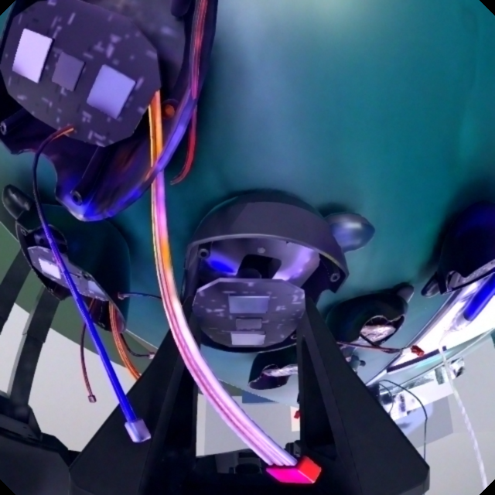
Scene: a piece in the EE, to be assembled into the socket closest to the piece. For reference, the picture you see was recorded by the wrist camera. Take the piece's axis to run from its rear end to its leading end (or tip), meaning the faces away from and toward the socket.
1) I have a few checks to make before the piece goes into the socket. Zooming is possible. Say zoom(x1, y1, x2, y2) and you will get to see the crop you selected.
zoom(140, 180, 320, 360)
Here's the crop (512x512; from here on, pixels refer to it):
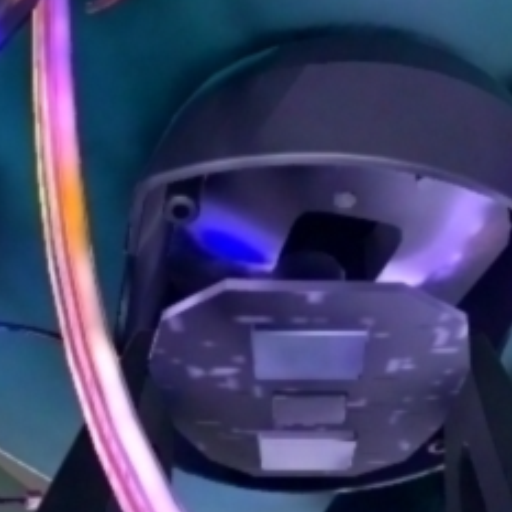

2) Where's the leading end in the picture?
(307, 268)

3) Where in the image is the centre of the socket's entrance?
(338, 251)

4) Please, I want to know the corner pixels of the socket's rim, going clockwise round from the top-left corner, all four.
(300, 206), (411, 227), (370, 289), (270, 273)

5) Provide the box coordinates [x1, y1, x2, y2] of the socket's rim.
[270, 206, 411, 289]

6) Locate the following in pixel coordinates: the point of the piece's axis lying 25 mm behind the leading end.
(308, 412)

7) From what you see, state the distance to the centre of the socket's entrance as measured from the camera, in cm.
12.6 cm

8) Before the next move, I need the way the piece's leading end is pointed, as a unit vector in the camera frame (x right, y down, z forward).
[-0.01, -0.75, 0.66]

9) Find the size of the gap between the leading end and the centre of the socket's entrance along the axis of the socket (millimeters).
13 mm

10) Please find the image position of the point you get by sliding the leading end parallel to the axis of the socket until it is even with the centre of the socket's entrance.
(307, 207)

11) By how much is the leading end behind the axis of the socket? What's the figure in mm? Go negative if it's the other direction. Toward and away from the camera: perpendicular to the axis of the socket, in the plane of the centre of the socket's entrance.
-13

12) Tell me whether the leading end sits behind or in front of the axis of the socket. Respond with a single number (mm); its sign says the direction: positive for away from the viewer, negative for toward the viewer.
-13

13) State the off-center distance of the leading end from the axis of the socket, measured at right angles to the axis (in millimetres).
14 mm
